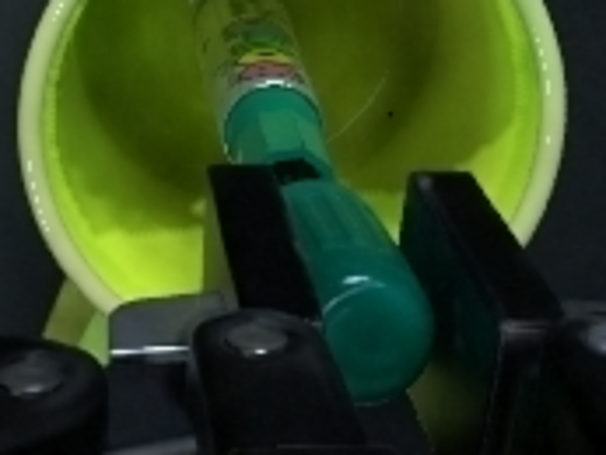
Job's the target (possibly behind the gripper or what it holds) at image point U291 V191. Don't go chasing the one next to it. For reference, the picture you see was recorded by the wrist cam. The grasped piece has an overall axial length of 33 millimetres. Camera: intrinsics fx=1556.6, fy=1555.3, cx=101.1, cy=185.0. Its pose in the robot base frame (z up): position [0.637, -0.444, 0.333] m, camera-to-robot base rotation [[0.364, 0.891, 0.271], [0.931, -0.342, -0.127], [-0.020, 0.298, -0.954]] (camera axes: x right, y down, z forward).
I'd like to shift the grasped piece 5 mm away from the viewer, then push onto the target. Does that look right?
No. Swing the grasped piece's back end 4 deg to the left and 3 deg away from the viewer, pivoting on its leading end. Then make that move, and slide it straight on.

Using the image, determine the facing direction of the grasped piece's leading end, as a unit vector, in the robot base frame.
[0.05, -0.07, -1.00]

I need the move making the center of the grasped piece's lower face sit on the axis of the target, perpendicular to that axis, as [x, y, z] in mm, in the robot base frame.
[4.5, -0.1, 0.0]

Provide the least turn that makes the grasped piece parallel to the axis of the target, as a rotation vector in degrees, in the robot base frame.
[4, 3, 0]

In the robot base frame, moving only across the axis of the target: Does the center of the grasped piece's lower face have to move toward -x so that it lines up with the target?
no
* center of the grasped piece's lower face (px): (310, 252)
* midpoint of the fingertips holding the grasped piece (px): (325, 258)
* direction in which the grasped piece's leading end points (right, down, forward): [-0.03, -0.22, 0.97]
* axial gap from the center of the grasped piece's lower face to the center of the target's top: 37 mm
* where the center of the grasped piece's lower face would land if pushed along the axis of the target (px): (281, 162)
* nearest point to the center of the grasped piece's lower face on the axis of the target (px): (322, 286)
